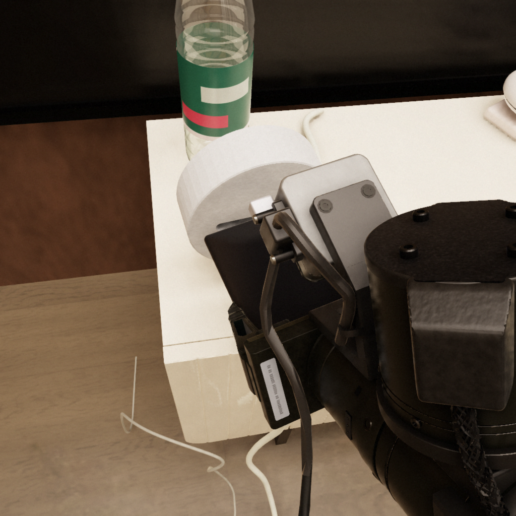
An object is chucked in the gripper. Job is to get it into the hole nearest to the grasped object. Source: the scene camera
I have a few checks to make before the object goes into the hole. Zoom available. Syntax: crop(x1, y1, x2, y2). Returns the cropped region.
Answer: crop(140, 150, 370, 380)
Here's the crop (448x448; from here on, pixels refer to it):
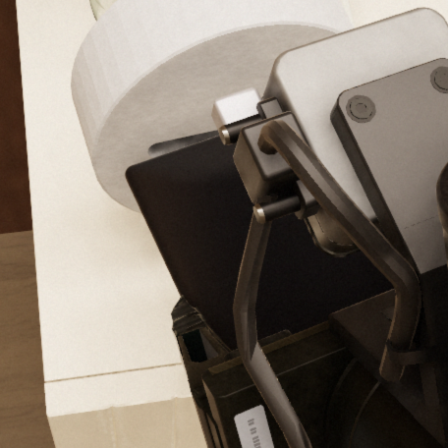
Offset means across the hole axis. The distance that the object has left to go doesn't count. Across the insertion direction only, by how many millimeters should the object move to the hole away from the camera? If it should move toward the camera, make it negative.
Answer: +18 mm
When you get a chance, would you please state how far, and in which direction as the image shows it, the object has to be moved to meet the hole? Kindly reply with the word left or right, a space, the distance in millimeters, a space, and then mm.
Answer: right 10 mm
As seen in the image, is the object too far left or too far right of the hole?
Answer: Too far left
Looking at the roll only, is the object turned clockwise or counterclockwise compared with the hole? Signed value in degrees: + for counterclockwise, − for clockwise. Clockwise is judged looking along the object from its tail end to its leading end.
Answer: +3
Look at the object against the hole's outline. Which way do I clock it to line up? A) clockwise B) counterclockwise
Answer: A
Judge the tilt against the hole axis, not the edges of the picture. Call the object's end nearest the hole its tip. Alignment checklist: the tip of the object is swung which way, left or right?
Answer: left
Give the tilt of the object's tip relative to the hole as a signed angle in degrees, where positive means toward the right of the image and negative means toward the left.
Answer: -6°
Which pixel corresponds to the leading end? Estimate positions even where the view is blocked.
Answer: (213, 139)
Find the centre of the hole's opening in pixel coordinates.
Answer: (238, 132)
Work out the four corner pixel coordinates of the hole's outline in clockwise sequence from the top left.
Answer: (147, 145), (326, 105), (323, 120), (148, 159)
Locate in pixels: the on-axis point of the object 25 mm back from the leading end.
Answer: (239, 186)
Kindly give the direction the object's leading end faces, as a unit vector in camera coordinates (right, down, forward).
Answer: [-0.40, -0.76, 0.51]
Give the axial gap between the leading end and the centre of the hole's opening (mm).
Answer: 12 mm
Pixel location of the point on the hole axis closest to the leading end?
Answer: (247, 153)
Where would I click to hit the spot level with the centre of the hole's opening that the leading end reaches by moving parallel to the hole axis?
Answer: (204, 117)
